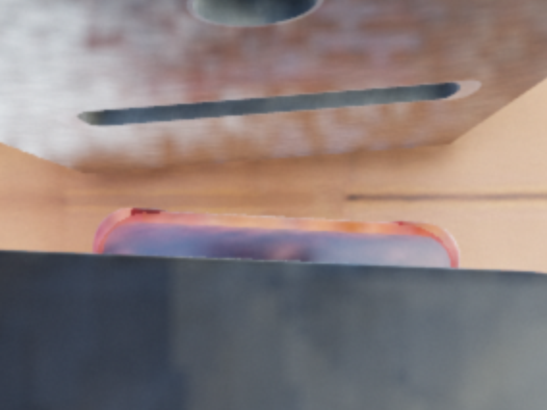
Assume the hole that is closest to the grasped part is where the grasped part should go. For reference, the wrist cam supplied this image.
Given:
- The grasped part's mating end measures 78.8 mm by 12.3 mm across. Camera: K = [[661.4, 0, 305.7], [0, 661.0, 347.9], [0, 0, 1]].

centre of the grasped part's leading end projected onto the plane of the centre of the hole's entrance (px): (272, 100)
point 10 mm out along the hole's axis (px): (274, 152)
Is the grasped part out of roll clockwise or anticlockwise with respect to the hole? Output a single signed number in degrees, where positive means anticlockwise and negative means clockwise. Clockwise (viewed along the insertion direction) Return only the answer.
-2
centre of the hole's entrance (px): (270, 105)
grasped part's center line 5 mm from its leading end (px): (280, 238)
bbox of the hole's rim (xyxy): [79, 84, 458, 125]
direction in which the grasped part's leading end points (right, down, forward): [0.05, -0.99, -0.11]
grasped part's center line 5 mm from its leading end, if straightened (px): (283, 238)
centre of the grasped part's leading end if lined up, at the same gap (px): (280, 216)
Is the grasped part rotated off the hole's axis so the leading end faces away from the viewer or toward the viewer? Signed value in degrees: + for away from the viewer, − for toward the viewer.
2
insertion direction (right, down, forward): [-0.08, -0.99, -0.15]
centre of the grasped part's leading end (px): (281, 215)
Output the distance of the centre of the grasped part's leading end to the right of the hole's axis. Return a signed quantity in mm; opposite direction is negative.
0.4
